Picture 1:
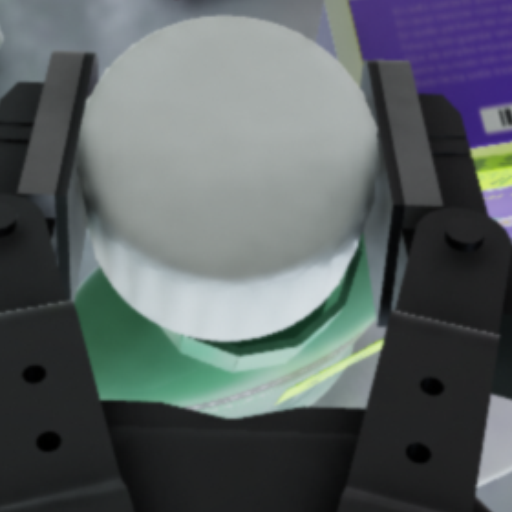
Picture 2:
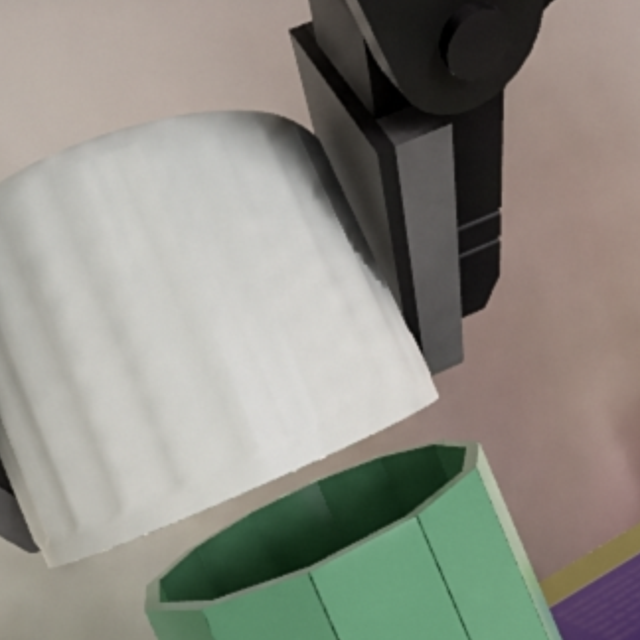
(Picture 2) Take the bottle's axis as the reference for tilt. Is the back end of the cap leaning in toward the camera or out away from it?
away
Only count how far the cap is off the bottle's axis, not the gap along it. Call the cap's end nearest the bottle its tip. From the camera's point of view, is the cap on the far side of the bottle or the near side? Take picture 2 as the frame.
The far side
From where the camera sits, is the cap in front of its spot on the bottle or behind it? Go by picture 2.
behind
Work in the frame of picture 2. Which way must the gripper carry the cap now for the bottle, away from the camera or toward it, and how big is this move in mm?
Toward the camera, 3.5 mm.
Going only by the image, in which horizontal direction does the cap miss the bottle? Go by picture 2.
Leftward
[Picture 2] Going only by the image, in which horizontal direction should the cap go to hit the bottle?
Rightward
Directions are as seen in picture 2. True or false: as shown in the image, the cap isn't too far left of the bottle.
False
